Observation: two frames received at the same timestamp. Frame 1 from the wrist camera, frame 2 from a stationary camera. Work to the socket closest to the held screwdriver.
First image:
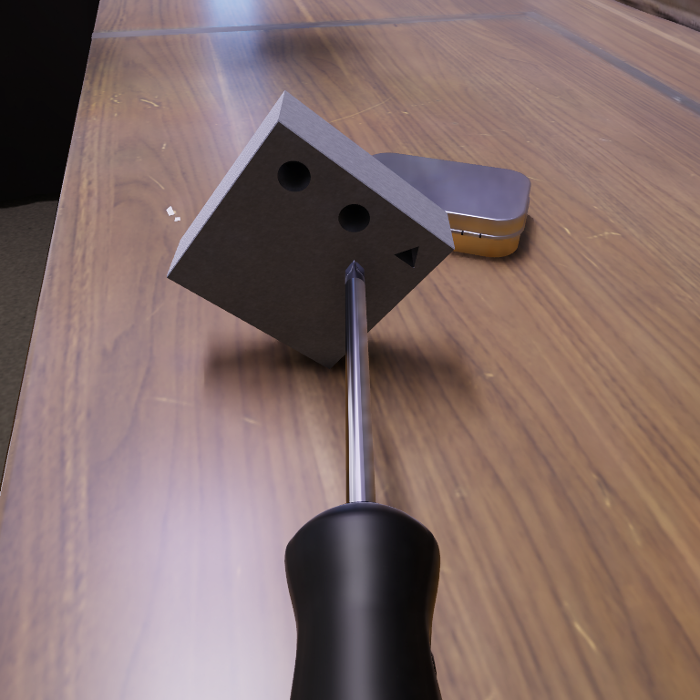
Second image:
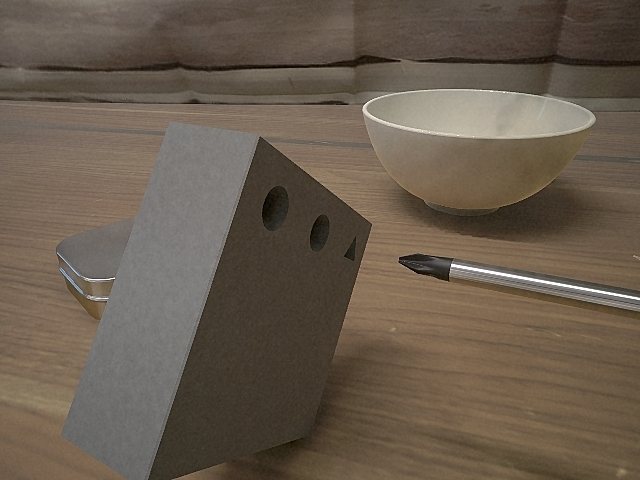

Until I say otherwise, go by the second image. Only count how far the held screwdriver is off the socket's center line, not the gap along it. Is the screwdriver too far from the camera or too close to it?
Too far from the camera, by 1.3 mm.
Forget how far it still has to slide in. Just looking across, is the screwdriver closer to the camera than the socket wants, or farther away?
farther away
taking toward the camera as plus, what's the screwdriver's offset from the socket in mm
-1.3 mm
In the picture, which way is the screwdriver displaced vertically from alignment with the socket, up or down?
Down
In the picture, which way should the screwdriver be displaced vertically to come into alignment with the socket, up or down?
Up
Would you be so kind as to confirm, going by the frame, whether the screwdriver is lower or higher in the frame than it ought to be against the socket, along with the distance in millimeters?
Lower, 1.9 mm
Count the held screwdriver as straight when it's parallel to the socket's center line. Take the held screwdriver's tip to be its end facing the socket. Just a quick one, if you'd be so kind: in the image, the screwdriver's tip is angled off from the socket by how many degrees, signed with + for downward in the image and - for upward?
+3°
